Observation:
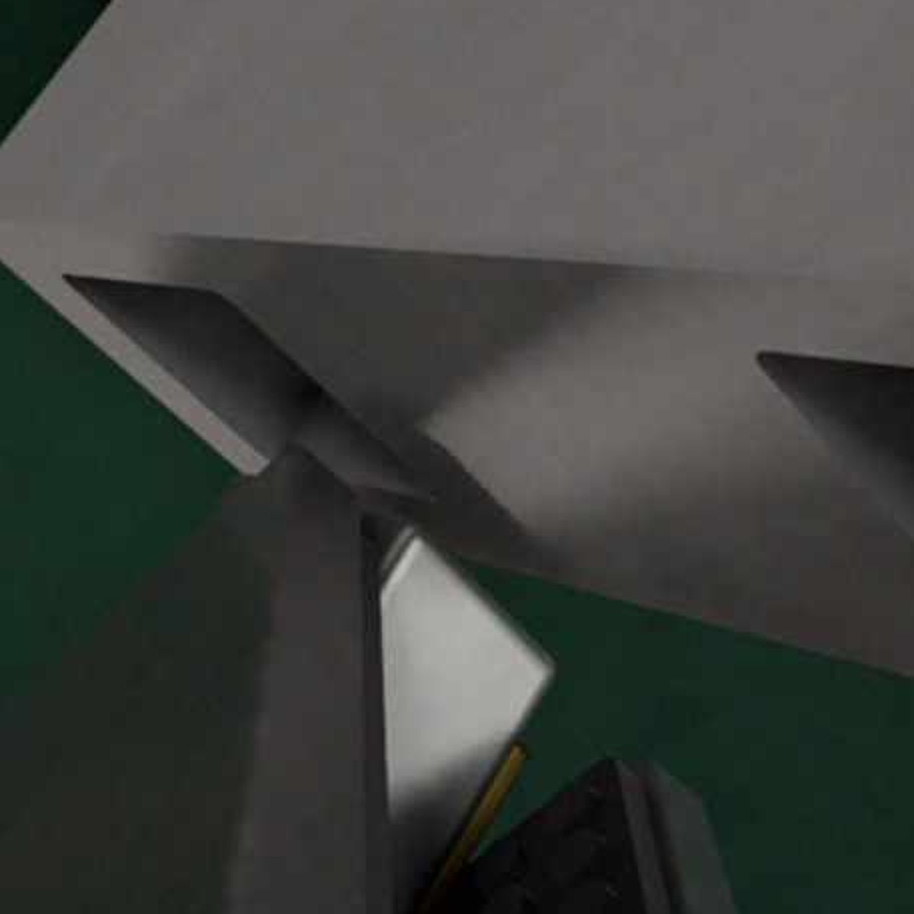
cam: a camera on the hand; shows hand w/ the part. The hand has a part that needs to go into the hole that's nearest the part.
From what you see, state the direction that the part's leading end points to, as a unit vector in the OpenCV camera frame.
[0.53, -0.78, 0.33]
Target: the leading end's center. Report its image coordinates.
(406, 572)
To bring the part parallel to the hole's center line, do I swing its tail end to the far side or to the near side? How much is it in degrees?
1° to the far side
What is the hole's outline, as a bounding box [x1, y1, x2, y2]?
[55, 272, 447, 504]
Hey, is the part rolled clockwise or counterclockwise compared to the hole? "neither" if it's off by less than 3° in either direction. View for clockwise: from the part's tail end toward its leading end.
Clockwise
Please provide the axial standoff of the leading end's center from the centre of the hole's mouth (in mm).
4
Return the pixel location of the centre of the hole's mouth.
(246, 385)
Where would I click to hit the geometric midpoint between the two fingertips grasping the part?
(356, 790)
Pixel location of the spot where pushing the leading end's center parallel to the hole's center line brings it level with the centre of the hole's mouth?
(444, 513)
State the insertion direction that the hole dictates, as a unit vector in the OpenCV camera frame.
[0.53, -0.79, 0.31]
